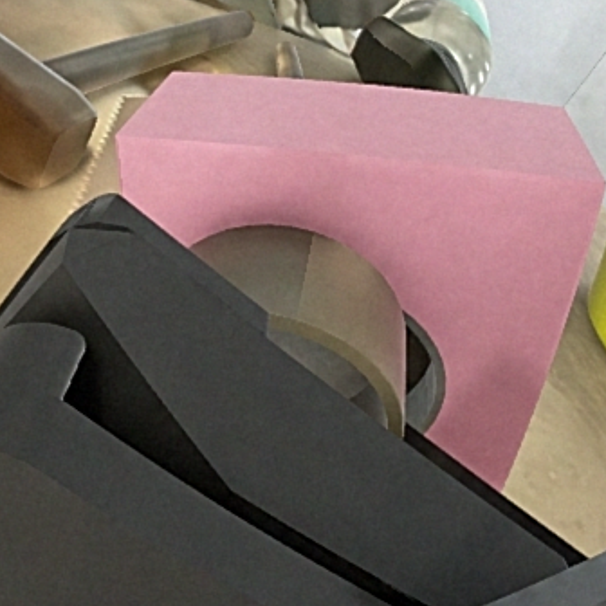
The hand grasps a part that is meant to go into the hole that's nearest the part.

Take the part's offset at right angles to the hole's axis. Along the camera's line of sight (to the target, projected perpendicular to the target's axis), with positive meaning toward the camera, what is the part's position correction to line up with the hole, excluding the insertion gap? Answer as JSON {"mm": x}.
{"mm": -17.0}
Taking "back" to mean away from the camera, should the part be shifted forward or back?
back
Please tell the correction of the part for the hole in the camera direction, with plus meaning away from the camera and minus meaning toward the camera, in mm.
+17.0 mm
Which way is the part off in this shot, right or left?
It's off to the left.
